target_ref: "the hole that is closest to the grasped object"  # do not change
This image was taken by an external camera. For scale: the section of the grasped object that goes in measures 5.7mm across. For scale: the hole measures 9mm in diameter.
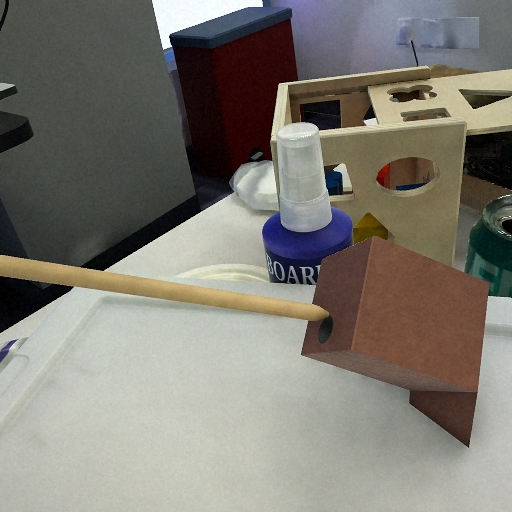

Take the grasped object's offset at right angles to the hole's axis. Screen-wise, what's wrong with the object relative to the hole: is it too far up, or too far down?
It's too far up on the screen.

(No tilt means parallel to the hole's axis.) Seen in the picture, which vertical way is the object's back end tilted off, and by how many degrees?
Down, 10°
